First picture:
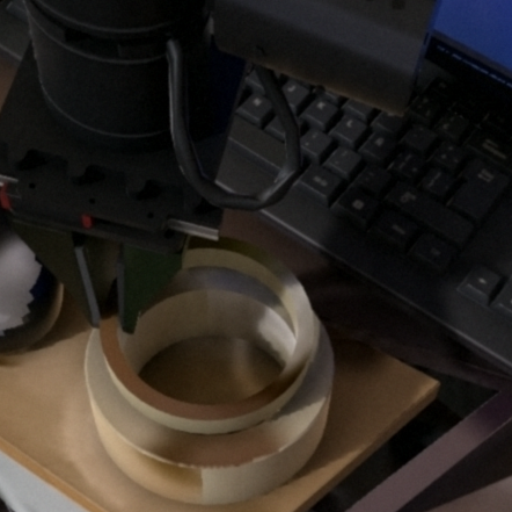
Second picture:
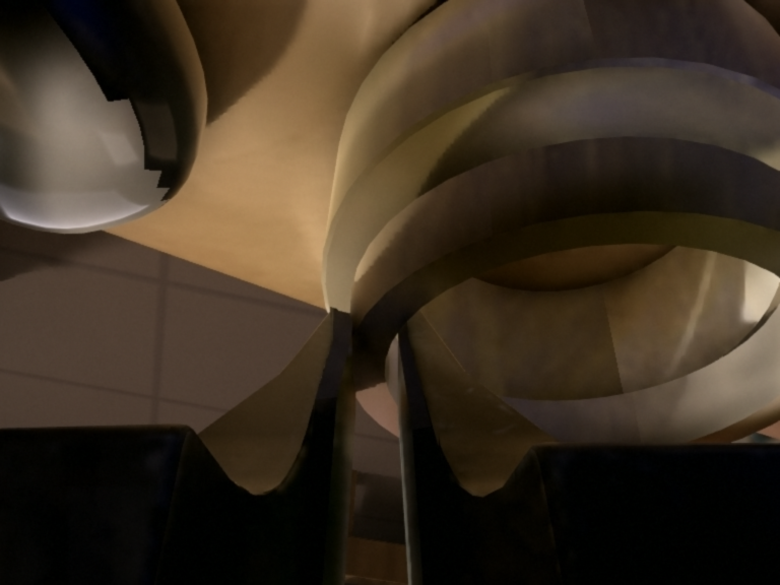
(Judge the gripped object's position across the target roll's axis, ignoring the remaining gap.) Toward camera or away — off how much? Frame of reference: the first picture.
5.5 mm away from the camera.
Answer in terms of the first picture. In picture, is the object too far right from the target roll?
No
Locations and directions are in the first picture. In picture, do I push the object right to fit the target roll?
Yes
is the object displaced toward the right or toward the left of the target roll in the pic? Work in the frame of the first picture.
toward the left
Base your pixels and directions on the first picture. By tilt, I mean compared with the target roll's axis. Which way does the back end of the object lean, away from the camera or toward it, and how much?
Toward the camera, 7 degrees.
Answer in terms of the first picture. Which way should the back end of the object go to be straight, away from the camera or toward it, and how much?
Away from the camera, 7 degrees.
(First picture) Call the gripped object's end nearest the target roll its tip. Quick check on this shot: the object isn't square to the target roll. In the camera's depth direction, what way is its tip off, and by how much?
Away from the camera, 7°
